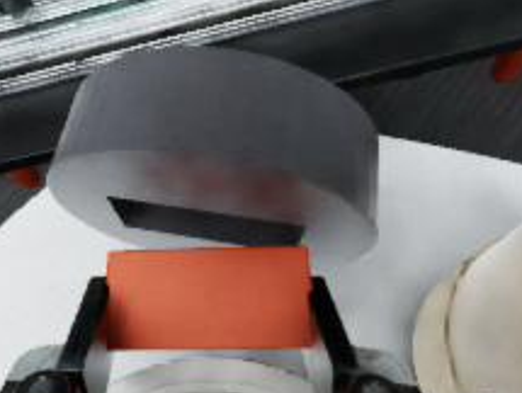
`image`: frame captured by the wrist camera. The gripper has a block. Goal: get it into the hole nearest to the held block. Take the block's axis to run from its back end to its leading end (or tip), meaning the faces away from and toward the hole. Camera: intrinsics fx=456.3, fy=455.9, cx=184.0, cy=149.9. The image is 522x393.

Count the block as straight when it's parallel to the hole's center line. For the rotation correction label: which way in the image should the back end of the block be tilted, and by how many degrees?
Left, 12°
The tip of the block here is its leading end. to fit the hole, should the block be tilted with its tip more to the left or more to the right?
right
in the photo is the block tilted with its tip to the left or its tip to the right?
left
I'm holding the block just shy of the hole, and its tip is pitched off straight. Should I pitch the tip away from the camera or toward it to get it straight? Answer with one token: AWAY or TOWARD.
AWAY
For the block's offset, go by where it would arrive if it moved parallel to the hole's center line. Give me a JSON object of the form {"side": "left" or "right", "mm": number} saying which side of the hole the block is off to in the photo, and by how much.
{"side": "right", "mm": 2.3}
